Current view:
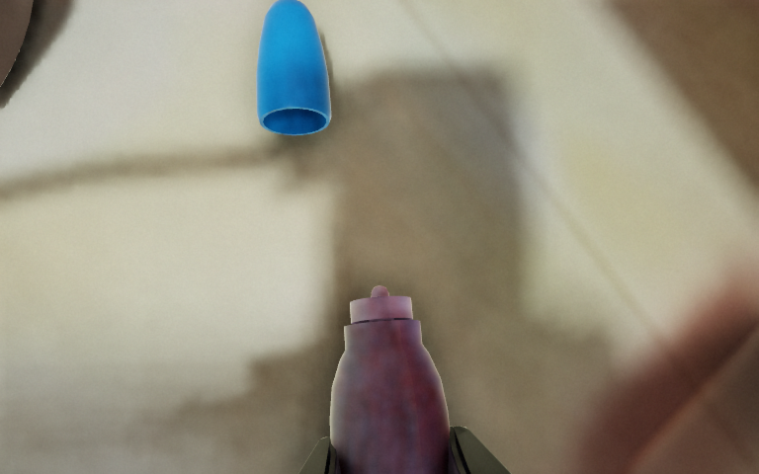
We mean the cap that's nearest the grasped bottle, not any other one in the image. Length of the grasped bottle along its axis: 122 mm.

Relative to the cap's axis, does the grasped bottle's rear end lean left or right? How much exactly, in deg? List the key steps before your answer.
Leading end at x=379, y=285
30 mm back along its center line: x=390, y=439
If it were straight, that would be at x=391, y=436
The difference has a component of 2.2 px left
At about 5.1 px/mm, that's 2.2 / 5.1 = 0.4 mm
Its rear end leans asin(0.4 / 30) = 1° that way, so its leading end points right
=> Left, 1 deg
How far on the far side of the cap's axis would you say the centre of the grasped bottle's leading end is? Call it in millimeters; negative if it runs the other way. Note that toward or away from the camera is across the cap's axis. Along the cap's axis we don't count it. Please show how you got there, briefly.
Leading end at x=379, y=285, cap at x=295, y=122
Gap along the axis ≈ 38.2 mm
Pushed straight in, it lands at x=365, y=113
Its miss has a component of 5.5 px closer to the camera
Scale that way ≈ 1.86 px/mm
Offset = 5.5 / 1.86 = 3.0 mm
=> -3.0
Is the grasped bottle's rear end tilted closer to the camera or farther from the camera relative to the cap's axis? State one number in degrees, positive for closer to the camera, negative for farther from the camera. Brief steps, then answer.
Leading end at x=379, y=285
30 mm back along its center line: x=390, y=439
If it were straight, that would be at x=391, y=436
The difference has a component of 4.0 px closer to the camera
At about 1.38 px/mm, that's 4.0 / 1.38 = 2.9 mm
Its rear end leans asin(2.9 / 30) = 6° that way, so its leading end points farther from the camera
=> 6
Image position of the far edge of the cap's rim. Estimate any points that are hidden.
x=298, y=134
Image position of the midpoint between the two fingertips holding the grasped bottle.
x=391, y=462
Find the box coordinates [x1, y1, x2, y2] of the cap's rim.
[263, 108, 326, 134]
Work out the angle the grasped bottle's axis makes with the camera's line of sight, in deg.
81 deg
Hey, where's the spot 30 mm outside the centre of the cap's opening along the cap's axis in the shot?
x=302, y=253
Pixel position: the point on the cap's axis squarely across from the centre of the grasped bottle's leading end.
x=304, y=292
